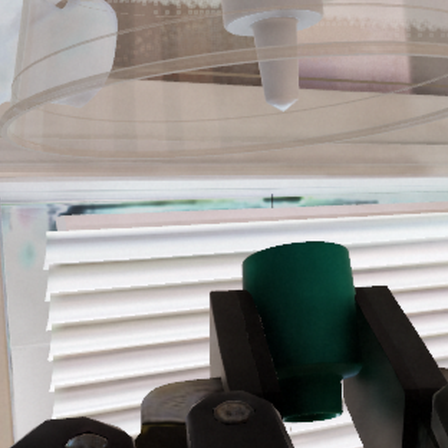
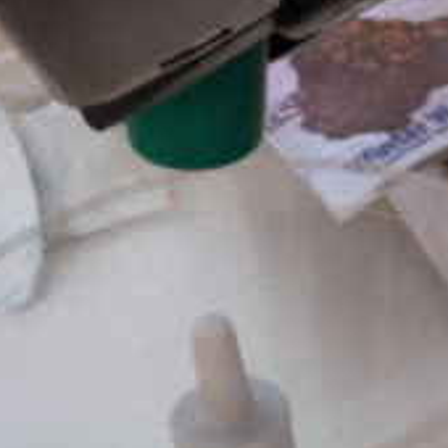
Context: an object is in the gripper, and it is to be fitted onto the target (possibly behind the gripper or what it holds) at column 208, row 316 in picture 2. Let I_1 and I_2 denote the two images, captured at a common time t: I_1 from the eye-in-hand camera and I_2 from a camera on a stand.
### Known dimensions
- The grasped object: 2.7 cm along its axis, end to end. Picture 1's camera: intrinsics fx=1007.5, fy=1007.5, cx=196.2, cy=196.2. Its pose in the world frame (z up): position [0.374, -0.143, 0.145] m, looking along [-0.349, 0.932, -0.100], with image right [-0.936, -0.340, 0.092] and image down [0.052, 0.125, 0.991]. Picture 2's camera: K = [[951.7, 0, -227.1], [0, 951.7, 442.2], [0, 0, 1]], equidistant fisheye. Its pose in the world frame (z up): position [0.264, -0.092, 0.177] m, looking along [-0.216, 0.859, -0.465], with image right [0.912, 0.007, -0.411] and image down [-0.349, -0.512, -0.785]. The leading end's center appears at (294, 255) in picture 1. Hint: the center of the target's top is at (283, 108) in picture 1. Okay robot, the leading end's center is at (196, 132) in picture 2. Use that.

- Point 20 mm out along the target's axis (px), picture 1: (294, 220)
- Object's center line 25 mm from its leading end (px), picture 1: (308, 404)
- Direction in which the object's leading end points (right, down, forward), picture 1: [-0.06, -0.93, 0.36]
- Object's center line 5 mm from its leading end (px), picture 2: (195, 95)
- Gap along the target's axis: 26 mm
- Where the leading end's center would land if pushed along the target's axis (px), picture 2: (241, 323)
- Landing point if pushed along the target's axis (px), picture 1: (278, 103)
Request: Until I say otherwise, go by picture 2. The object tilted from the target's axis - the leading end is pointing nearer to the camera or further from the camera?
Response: Further
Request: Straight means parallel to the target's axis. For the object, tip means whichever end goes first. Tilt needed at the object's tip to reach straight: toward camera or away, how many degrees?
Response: Toward, 11°
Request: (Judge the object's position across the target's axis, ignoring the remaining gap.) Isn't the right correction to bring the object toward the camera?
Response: No
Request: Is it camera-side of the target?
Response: Yes.
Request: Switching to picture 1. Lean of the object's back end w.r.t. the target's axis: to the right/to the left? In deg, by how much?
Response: 0°
